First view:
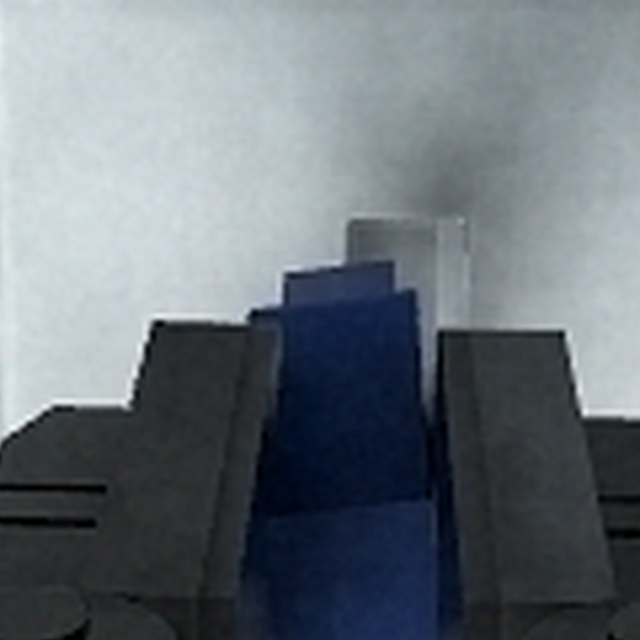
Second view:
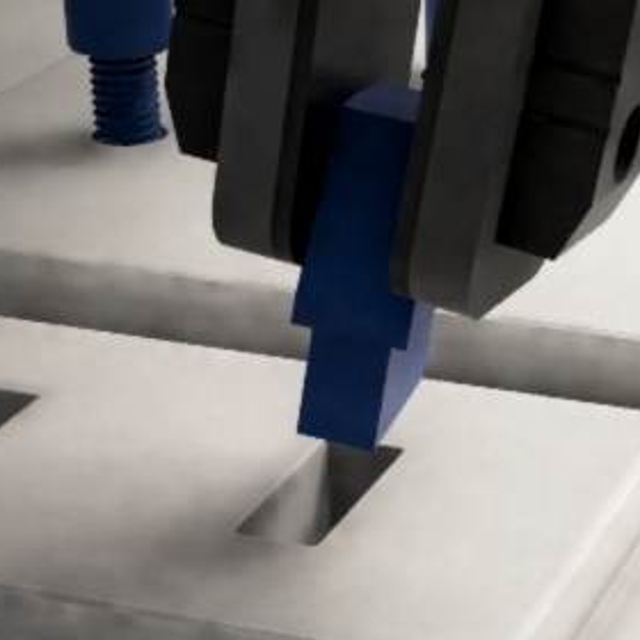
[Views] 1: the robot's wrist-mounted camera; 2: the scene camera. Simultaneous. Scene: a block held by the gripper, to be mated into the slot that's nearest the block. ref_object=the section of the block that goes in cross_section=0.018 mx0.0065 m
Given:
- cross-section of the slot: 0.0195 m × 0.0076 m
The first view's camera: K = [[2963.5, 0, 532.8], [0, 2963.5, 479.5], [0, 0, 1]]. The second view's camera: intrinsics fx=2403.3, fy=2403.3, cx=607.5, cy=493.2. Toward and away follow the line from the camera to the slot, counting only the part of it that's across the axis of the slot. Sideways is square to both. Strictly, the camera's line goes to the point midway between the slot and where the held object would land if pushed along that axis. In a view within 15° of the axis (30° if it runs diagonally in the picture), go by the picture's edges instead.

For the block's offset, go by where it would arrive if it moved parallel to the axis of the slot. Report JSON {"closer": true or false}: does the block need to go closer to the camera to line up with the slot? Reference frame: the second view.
{"closer": false}
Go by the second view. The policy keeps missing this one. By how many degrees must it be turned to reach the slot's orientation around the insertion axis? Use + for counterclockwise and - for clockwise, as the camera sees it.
-9°
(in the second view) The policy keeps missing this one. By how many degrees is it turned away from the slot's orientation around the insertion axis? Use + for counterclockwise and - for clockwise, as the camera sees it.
9°
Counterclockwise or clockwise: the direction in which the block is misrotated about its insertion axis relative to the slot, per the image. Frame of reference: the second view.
counterclockwise
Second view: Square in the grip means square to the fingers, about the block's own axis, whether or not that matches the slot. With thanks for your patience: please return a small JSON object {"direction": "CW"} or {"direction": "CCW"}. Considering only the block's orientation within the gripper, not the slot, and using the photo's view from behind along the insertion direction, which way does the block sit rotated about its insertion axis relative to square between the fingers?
{"direction": "CCW"}
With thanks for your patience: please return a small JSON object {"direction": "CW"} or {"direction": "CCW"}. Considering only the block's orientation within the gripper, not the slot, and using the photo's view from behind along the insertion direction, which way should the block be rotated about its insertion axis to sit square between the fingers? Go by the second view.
{"direction": "CW"}
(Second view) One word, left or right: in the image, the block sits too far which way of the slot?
right
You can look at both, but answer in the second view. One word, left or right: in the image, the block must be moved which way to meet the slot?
left
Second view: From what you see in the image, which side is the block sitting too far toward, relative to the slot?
The right
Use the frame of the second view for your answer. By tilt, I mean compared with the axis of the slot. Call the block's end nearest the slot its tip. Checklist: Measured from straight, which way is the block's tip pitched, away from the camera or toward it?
The tip is pitched 2° toward the camera.
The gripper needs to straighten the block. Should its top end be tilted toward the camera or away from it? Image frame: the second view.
toward
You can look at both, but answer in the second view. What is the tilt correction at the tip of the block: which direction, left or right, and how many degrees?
Right, 10°
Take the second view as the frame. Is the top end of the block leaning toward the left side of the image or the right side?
Right side
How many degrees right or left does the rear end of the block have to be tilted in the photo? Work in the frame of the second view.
10° left.
